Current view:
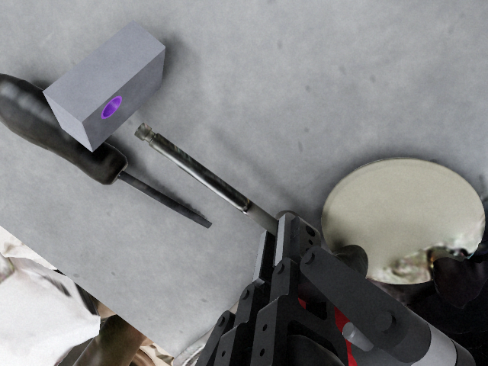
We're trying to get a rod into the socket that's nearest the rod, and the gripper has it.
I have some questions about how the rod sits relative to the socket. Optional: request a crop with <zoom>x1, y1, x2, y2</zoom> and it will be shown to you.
<zoom>60, 60, 200, 200</zoom>
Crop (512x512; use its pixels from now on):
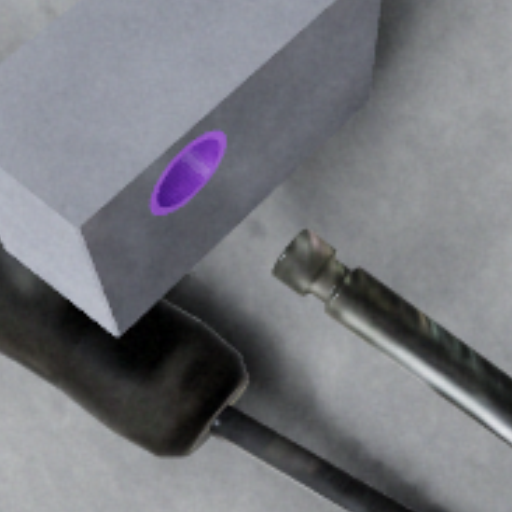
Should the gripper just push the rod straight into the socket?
Not yet. Swing the rod's back end 3° down in the image and 7° closer to the camera, pivoting on its leading end. Then slide it straight in.
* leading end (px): [288, 250]
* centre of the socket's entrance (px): [188, 173]
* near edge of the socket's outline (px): [175, 162]
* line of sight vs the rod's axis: 82°
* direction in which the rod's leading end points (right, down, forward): [-0.79, -0.58, -0.20]
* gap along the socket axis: 16 mm
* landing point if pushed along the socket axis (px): [189, 170]
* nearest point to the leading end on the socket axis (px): [287, 253]
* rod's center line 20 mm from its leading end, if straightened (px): [406, 345]
